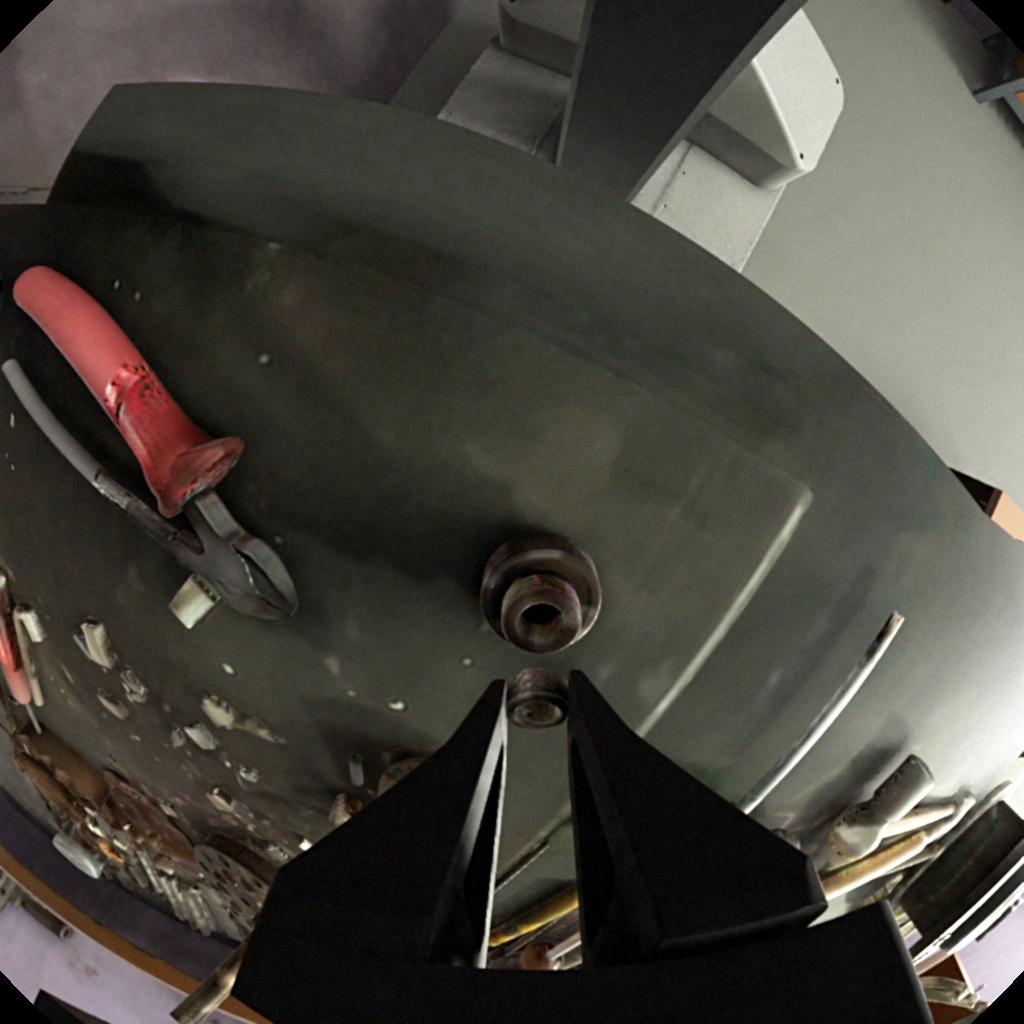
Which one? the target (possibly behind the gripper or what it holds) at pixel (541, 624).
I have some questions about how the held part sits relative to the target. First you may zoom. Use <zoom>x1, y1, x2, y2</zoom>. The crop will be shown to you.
<zoom>410, 520, 700, 810</zoom>
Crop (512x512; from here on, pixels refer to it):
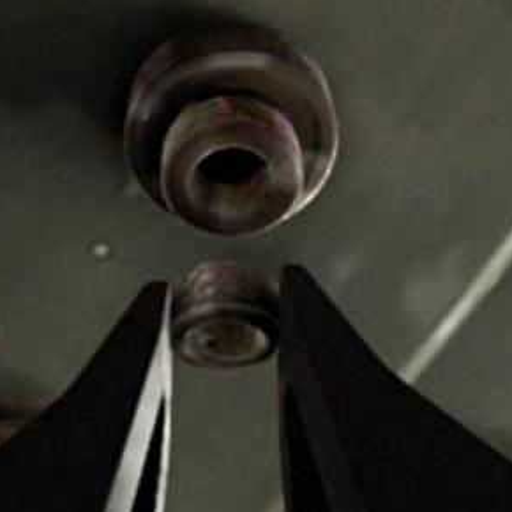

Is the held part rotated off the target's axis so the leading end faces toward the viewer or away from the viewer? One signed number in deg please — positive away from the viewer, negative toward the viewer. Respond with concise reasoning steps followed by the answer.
If it were straight, the held part would be seen about 41° from end-on
It's seen about 53° from end-on
Its tail end leans 53 - 41 = 12° away from the viewer, so its leading end points toward the viewer
So: -12

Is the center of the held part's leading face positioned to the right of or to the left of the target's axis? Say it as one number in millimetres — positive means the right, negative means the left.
-1.7

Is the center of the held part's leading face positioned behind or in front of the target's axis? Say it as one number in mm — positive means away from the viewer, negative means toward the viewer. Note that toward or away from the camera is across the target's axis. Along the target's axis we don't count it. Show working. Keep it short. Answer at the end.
Leading end at (224, 293), target at (232, 184)
Gap along the axis ≈ 1.9 mm
Pushed straight on, it lands at (224, 284)
Its miss has a component of 99.4 px away from the viewer
Scale that way ≈ 5.68 px/mm
Offset = 99.4 / 5.68 = 17.5 mm
So: 17.5

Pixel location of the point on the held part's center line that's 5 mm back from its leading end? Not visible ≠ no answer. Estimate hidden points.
(224, 321)

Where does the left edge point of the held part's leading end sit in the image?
(167, 293)

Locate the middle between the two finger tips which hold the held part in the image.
(224, 305)

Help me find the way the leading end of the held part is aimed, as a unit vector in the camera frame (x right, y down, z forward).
[0.04, -0.53, 0.85]

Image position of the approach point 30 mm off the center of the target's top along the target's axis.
(240, 343)

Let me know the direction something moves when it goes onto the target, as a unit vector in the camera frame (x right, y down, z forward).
[0.02, -0.35, 0.94]

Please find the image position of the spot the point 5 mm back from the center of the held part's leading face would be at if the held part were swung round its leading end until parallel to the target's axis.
(225, 316)
